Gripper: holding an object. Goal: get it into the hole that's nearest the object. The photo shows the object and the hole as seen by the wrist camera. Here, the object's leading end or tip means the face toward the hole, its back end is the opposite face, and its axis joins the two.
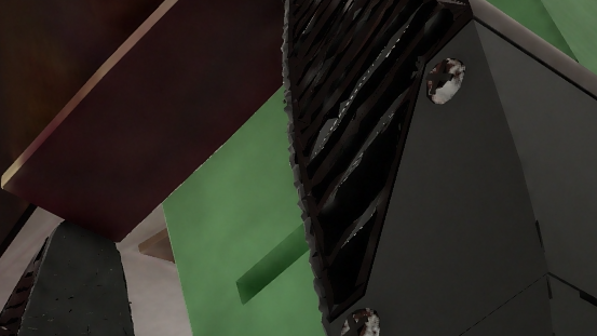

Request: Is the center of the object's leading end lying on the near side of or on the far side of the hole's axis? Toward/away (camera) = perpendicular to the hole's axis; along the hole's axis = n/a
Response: Far side

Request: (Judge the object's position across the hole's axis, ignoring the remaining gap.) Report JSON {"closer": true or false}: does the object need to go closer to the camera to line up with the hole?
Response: {"closer": true}

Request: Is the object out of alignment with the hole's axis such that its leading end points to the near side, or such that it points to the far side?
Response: Near side

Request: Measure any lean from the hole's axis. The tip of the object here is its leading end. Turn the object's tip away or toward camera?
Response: away

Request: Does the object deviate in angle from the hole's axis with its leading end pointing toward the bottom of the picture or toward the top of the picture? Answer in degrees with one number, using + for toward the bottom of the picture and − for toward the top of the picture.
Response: +7
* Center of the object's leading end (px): [226, 139]
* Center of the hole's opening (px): [352, 195]
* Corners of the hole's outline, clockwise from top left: [235, 281], [480, 68], [493, 93], [242, 306]
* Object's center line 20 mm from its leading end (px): [124, 83]
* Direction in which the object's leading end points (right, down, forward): [0.79, 0.44, 0.43]
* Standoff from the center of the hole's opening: 28.1 mm
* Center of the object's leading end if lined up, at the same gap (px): [229, 150]
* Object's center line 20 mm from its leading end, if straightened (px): [125, 101]
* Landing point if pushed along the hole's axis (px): [349, 185]
